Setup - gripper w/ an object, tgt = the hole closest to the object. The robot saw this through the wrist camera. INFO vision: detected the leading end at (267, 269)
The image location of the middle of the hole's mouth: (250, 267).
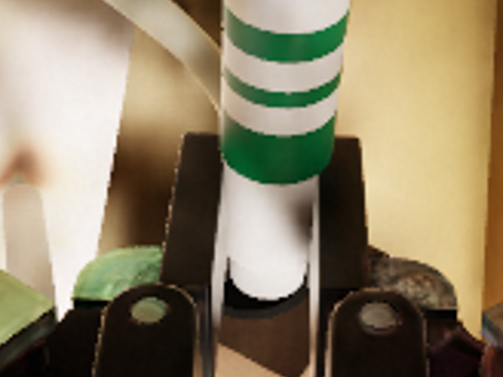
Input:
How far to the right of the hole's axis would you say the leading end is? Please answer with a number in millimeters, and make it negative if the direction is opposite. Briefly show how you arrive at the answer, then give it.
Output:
Leading end at (267, 269), hole at (250, 267)
Gap along the axis ≈ 1.9 mm
Pushed straight in, it lands at (266, 276)
Its miss has a component of 17.0 px to the right
Scale that way ≈ 5.73 px/mm
Offset = 17.0 / 5.73 = 3.0 mm
Final answer: 3.0

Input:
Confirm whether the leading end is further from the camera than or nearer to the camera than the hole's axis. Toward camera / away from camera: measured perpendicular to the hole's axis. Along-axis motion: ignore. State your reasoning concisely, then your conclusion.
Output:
Leading end at (267, 269), hole at (250, 267)
Gap along the axis ≈ 1.9 mm
Pushed straight in, it lands at (266, 276)
Its miss has a component of 8.4 px nearer to the camera
Scale that way ≈ 4.37 px/mm
Offset = 8.4 / 4.37 = 1.9 mm
Final answer: nearer

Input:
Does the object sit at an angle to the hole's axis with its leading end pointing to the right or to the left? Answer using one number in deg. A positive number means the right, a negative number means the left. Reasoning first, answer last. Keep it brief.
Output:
Leading end at (267, 269)
50 mm back along its center line: (284, 36)
If it were straight, that would be at (277, 38)
The difference has a component of 6.9 px to the right
At about 7.09 px/mm, that's 6.9 / 7.09 = 1.0 mm
Its back end leans asin(1.0 / 50) = 1° that way, so its leading end points to the left
Final answer: -1

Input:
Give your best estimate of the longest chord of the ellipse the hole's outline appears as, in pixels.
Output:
109

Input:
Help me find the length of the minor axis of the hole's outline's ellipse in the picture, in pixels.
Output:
83

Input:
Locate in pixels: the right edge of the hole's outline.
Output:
(304, 269)

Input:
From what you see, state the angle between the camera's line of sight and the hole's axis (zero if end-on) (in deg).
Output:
41

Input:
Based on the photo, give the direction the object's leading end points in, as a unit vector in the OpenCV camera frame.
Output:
[-0.05, 0.72, 0.70]

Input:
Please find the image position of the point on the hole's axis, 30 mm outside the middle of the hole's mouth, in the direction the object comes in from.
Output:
(253, 142)

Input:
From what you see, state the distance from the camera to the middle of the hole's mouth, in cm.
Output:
19.4 cm

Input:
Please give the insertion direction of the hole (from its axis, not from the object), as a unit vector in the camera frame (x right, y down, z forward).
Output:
[-0.03, 0.71, 0.70]

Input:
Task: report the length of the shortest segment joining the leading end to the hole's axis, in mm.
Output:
3.5
